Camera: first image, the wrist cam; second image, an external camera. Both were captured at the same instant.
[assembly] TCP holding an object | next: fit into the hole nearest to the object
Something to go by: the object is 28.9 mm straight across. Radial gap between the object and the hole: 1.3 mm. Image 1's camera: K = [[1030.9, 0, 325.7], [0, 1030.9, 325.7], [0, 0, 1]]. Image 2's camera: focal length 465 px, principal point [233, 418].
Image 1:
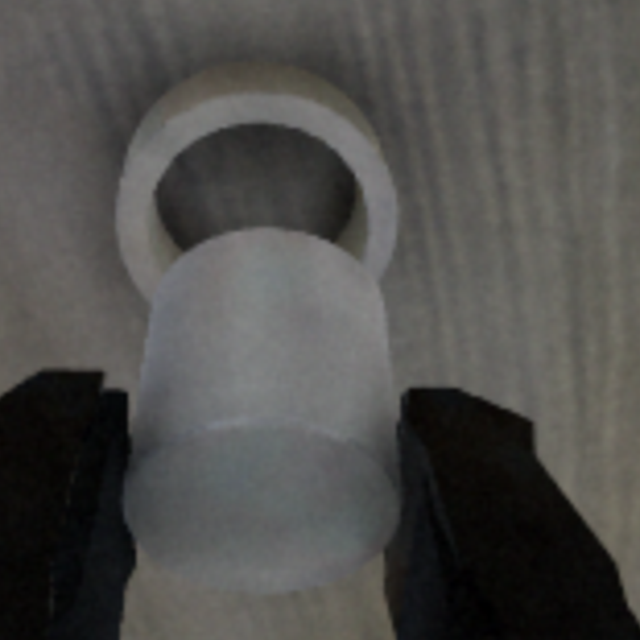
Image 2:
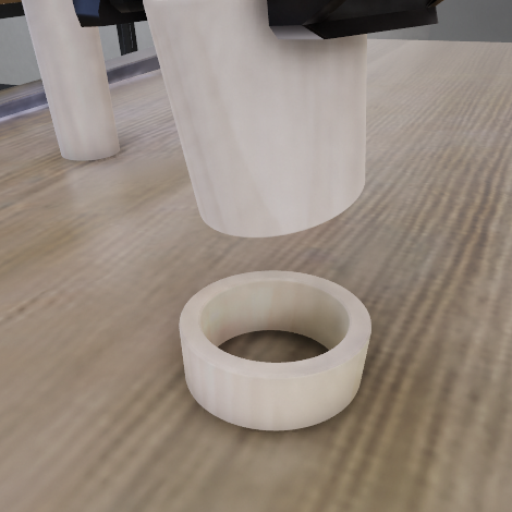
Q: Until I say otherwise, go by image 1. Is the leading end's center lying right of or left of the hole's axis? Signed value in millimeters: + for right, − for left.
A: 0
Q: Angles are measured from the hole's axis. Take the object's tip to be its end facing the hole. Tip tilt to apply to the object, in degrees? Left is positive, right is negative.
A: +4°
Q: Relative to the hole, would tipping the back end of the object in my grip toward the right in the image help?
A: Yes
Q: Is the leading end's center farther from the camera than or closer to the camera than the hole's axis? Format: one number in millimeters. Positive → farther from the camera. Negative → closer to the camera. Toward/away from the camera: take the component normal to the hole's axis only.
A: 1
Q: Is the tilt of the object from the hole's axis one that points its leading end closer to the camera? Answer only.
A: Yes
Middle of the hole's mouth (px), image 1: [258, 229]
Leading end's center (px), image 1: [268, 320]
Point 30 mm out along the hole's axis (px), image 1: [267, 337]
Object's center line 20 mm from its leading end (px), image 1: [265, 442]
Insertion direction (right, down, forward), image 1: [-0.09, -0.51, 0.86]
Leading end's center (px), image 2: [279, 192]
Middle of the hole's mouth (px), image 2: [274, 315]
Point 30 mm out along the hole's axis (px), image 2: [280, 161]
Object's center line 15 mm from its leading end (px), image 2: [266, 93]
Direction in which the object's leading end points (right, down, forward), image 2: [0.20, 0.61, 0.76]
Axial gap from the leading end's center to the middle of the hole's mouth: 25 mm
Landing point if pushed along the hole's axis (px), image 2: [274, 316]
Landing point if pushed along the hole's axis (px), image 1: [261, 232]
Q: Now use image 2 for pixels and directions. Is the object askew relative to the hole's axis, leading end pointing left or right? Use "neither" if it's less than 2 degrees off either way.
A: Right
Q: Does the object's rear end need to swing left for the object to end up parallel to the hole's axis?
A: No
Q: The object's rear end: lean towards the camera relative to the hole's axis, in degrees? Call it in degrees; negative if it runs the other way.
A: 7
